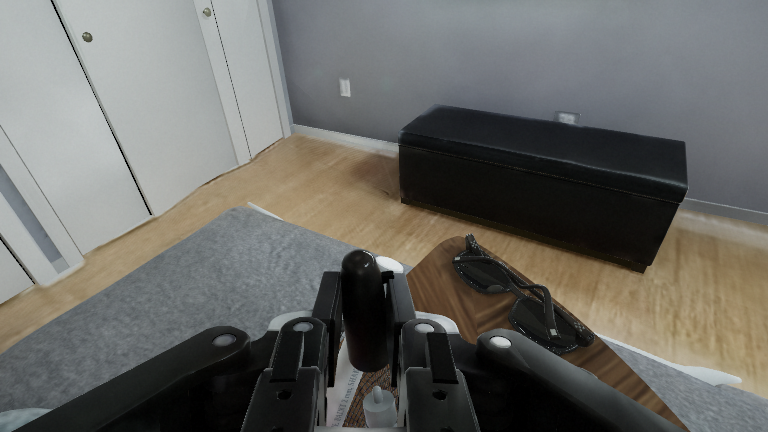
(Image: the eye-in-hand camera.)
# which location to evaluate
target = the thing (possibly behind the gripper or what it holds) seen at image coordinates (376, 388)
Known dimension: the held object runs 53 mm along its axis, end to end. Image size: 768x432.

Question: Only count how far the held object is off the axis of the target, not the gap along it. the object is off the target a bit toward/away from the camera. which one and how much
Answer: away, 2.1 mm

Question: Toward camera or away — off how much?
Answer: 2.1 mm away from the camera.
